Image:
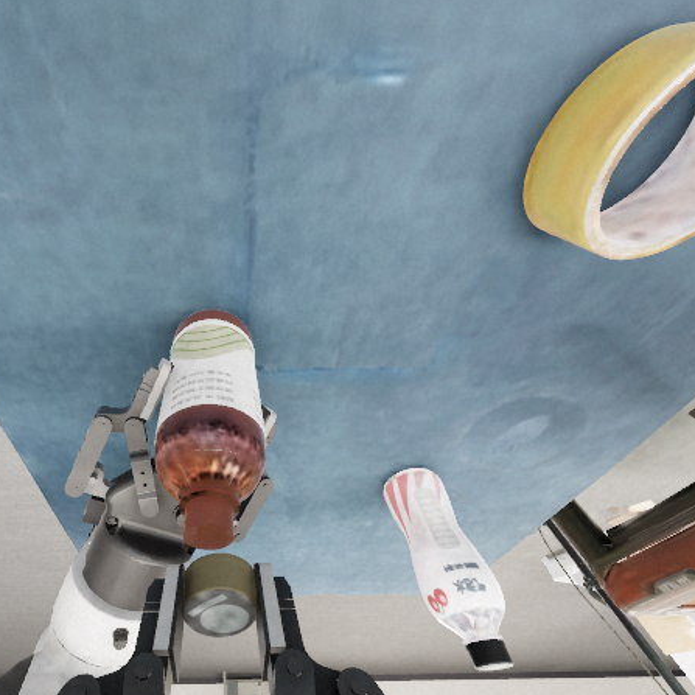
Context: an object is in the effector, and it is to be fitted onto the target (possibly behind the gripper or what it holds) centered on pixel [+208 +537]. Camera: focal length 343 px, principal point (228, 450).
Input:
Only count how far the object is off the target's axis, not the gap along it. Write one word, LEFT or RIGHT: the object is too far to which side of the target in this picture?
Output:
RIGHT

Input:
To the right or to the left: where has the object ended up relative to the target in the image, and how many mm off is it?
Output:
To the right, 5.4 mm

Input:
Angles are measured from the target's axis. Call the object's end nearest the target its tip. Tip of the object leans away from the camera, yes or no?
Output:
Yes

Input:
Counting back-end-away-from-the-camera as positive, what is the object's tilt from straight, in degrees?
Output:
-18 degrees

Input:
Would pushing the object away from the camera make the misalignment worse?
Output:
No

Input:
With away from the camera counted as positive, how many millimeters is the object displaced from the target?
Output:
-5.7 mm

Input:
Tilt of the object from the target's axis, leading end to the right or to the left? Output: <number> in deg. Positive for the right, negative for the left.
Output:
0

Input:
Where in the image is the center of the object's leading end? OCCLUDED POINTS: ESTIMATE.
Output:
(219, 578)

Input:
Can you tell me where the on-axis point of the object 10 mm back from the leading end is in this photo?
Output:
(219, 598)

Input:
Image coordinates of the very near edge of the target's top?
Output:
(208, 524)

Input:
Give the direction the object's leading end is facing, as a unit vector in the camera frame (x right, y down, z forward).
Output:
[-0.02, -0.48, 0.88]

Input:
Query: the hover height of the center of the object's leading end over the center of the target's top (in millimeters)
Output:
22.7 mm

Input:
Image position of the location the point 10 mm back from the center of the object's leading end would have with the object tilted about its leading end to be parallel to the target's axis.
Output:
(219, 602)

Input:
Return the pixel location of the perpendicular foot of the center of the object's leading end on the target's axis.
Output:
(207, 584)

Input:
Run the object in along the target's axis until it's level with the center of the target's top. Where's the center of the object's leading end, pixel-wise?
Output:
(220, 532)
